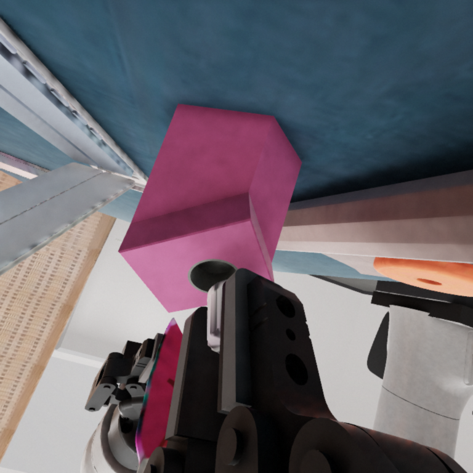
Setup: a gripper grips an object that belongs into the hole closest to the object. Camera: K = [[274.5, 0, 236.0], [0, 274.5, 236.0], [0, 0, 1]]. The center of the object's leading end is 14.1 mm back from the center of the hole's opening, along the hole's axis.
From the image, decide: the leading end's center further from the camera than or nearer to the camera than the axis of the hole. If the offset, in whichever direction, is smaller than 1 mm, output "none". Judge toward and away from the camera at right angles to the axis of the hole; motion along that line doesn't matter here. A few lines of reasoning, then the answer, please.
Leading end at [231, 296], hole at [214, 277]
Gap along the axis ≈ 14.1 mm
Pushed straight in, it lands at [232, 266]
Its miss has a component of 11.3 px nearer to the camera
Scale that way ≈ 1.71 px/mm
Offset = 11.3 / 1.71 = 6.6 mm
Answer: Nearer
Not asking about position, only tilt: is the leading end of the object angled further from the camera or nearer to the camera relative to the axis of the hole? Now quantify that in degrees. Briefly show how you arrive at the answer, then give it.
If it were straight, the object would be seen about 53° from end-on
It's seen about 49° from end-on
Its rear end leans 53 - 49 = 4° nearer to the camera, so its leading end points further from the camera
Answer: Further, 4°
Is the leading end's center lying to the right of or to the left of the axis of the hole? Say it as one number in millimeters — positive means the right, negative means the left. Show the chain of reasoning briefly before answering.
Leading end at [231, 296], hole at [214, 277]
Gap along the axis ≈ 14.1 mm
Pushed straight in, it lands at [232, 266]
Its miss has a component of 17.2 px to the right
Scale that way ≈ 2.54 px/mm
Offset = 17.2 / 2.54 = 6.8 mm
Answer: 6.8
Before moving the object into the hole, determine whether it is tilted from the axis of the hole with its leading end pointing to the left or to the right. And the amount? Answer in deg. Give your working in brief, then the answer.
Leading end at [231, 296]
10 mm back along its center line: [232, 320]
If it were straight, that would be at [231, 322]
The difference has a component of 0.6 px to the right
At about 3.13 px/mm, that's 0.6 / 3.13 = 0.2 mm
Its rear end leans asin(0.2 / 10) = 1° that way, so its leading end points to the left
Answer: Left, 1°
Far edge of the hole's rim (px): [214, 292]
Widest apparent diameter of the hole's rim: 48 px
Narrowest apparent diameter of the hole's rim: 32 px
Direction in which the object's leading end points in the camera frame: [-0.03, -0.59, 0.81]
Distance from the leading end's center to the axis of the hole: 9.5 mm
